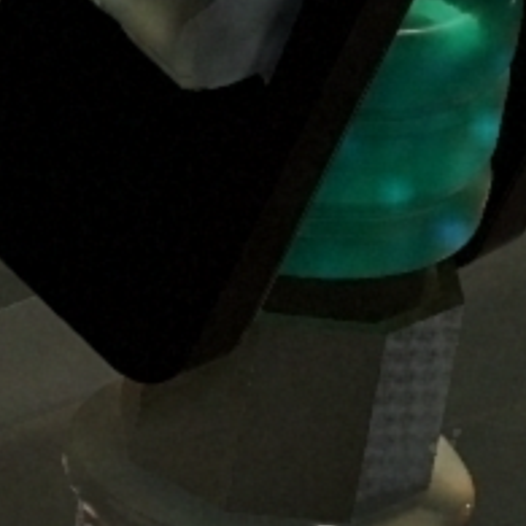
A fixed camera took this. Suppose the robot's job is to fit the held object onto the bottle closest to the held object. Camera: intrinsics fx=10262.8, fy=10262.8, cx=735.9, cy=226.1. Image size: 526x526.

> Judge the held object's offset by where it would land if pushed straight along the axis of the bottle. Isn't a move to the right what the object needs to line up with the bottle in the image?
Yes
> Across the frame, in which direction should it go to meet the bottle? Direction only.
right
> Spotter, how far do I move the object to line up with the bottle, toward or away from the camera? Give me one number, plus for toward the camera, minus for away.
-2 mm
